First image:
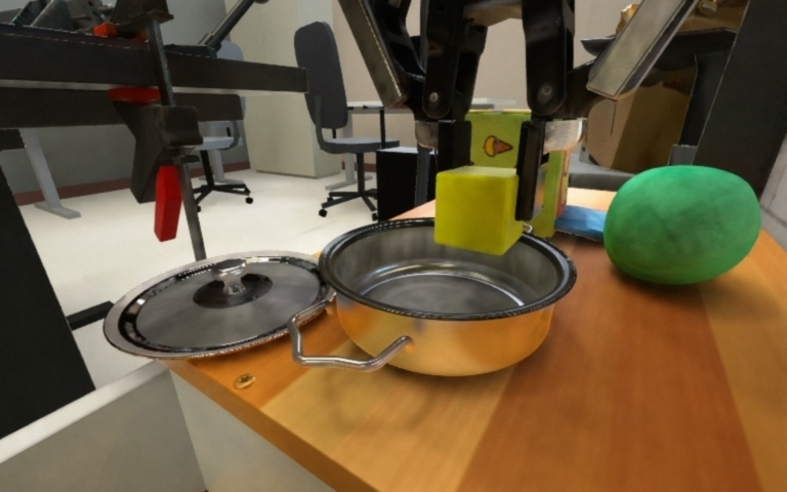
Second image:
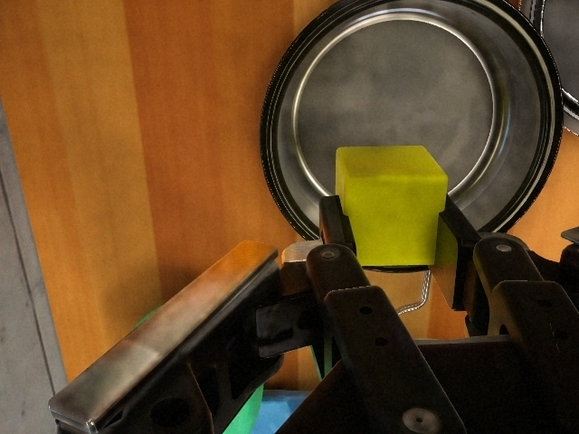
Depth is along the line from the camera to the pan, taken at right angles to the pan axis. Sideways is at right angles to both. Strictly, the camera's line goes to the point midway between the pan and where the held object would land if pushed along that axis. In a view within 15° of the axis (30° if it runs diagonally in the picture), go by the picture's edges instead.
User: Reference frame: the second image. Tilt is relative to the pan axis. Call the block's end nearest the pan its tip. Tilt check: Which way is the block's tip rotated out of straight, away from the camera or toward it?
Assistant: The tip is rotated 1.8° toward the camera.
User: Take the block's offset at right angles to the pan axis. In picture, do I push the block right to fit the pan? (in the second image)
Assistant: Yes
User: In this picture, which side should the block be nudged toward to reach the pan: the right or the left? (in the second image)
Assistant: It should be nudged toward the right.
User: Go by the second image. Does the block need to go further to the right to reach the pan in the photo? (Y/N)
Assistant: Y
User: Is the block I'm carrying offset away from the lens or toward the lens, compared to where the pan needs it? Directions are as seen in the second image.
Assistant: It's offset away from the lens.
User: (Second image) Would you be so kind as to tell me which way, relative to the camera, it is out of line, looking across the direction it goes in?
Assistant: Away from the camera
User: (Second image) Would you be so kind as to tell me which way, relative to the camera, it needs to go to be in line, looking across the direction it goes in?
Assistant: Toward the camera
